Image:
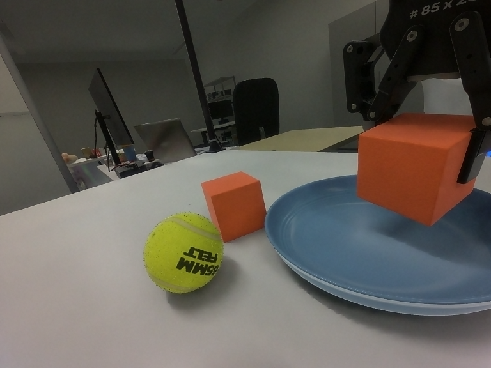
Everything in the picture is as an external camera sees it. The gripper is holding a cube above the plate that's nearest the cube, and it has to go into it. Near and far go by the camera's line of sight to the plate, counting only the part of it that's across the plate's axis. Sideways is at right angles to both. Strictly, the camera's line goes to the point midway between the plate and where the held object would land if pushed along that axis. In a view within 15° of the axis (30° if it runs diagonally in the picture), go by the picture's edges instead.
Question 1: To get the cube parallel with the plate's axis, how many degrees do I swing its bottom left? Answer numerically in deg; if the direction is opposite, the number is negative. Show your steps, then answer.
Bottom at (409, 194)
50 mm back along its center line: (418, 141)
If it were straight, that would be at (413, 138)
The difference has a component of 4.5 px right
At about 1.62 px/mm, that's 4.5 / 1.62 = 2.8 mm
Its upper end leans asin(2.8 / 50) = 3° that way, so its bottom points left
=> -3
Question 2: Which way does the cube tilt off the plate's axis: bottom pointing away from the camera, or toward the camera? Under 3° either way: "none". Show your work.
If it were straight, the cube would be seen about 66° from end-on
It's seen about 57° from end-on
Its upper end leans 66 - 57 = 9° toward the camera, so its bottom points away from the camera
=> Away
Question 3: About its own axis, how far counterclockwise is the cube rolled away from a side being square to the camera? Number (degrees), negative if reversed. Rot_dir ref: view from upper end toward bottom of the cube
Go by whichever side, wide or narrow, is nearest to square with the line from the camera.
-24
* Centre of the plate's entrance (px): (370, 209)
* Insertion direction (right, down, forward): [0.19, 0.93, 0.32]
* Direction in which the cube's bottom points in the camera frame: [0.23, 0.85, 0.47]
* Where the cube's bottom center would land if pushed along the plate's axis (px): (409, 205)
